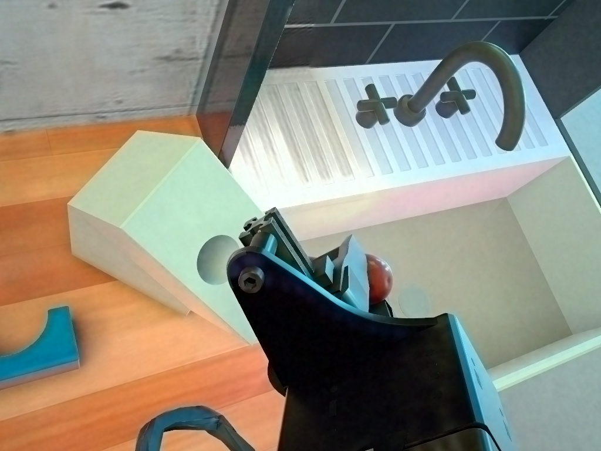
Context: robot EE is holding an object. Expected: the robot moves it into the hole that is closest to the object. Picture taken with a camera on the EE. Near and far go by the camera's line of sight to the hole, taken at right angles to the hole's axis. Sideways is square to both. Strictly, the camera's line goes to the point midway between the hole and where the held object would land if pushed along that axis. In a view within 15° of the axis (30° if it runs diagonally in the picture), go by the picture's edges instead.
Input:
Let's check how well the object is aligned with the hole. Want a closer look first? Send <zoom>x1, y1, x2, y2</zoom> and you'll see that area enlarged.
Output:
<zoom>160, 210, 260, 310</zoom>
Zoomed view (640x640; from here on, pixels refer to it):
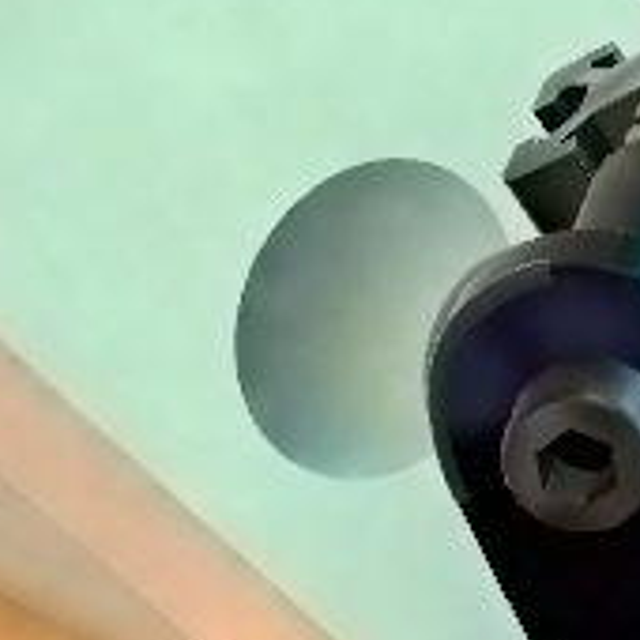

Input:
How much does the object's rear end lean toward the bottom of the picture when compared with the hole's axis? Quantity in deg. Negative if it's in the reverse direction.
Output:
-12

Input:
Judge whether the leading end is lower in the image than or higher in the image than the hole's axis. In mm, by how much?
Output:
higher, 0.1 mm

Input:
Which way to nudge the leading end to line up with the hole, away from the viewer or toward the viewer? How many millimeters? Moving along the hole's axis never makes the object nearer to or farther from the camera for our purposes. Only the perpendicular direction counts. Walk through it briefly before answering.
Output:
Leading end at (499, 368), hole at (379, 320)
Gap along the axis ≈ 18.1 mm
Pushed straight in, it lands at (354, 307)
Its miss has a component of 28.6 px toward the viewer
Scale that way ≈ 11.54 px/mm
Offset = 28.6 / 11.54 = 2.5 mm
Answer: away, 2.5 mm

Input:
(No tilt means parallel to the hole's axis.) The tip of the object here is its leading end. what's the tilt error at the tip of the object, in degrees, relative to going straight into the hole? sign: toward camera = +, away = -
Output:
+7°

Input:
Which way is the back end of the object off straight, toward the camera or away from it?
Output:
Away from the camera, by 7°.
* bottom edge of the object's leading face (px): (467, 487)
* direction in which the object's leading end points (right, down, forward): [-0.79, -0.02, 0.61]
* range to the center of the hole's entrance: 24.7 cm
